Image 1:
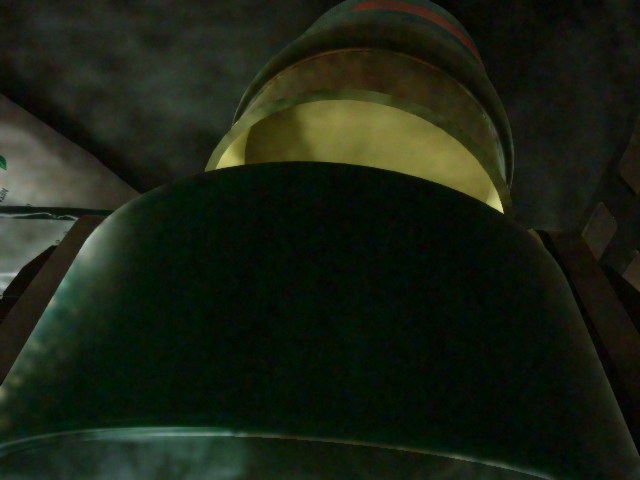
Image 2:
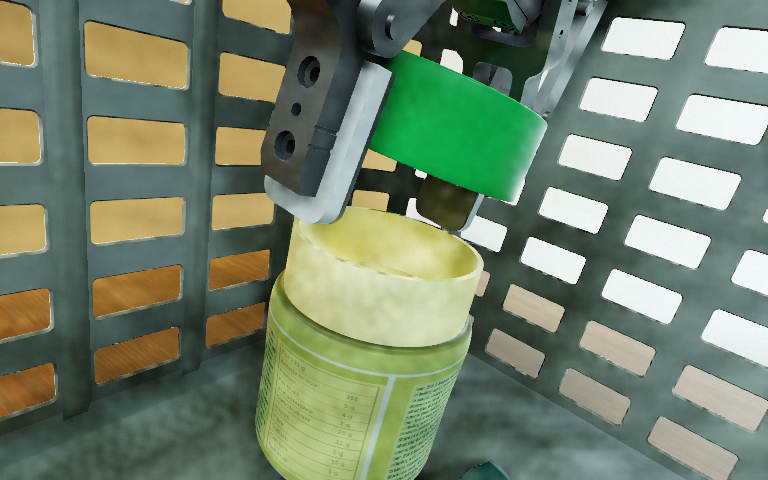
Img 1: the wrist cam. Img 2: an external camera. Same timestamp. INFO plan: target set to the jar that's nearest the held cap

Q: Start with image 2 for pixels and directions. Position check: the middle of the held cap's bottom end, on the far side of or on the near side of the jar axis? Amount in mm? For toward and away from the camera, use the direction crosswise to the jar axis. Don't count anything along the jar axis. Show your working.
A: Image 2: leading end at (407, 155), jar at (389, 237)
Image 1: leading end at (316, 354), jar at (346, 244)
Let g be the gap along the axis, d the offset away from image 2's camera, and s the offset to the right in image 2
s ≈ -0.7 mm
In image 2 it looks 25.3 mm out along the axis: 0.95 g + 0.31 d = 25.3
In image 1 it looks -0.4 mm across the axis (right is positive): 0.75 d + 0.66 s = -0.4
Solving: g = 26.6 mm, d = 0.1 mm
Final answer: Far side, 0.1 mm
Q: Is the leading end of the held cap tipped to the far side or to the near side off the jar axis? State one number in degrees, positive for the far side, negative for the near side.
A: -4
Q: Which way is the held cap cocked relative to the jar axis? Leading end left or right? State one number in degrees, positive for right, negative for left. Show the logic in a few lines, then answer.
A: Leading end at (407, 155)
20 mm back along its center line: (434, 90)
If it were straight, that would be at (423, 87)
The difference has a component of 10.9 px right
At about 3.46 px/mm, that's 10.9 / 3.46 = 3.2 mm
Its back end leans asin(3.2 / 20) = 9° that way, so its leading end points left
Final answer: -9
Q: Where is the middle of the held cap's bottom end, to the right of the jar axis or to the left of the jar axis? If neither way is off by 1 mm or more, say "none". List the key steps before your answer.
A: Leading end at (407, 155), jar at (389, 237)
Gap along the axis ≈ 26.6 mm
Pushed straight on, it lands at (387, 237)
Its miss has a component of 2.2 px left
Scale that way ≈ 3.11 px/mm
Offset = 2.2 / 3.11 = 0.7 mm
Final answer: none
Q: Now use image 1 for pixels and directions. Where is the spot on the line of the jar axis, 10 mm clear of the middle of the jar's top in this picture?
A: (337, 279)
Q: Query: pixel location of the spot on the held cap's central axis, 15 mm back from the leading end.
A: (308, 465)
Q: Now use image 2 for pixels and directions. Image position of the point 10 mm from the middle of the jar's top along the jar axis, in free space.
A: (396, 208)
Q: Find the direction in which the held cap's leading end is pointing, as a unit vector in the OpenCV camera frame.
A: [-0.38, 0.89, 0.25]
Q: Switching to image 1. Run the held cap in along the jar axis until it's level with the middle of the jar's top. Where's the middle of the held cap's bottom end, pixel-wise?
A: (344, 241)
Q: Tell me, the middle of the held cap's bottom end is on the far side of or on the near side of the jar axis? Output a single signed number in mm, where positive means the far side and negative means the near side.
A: -0.6
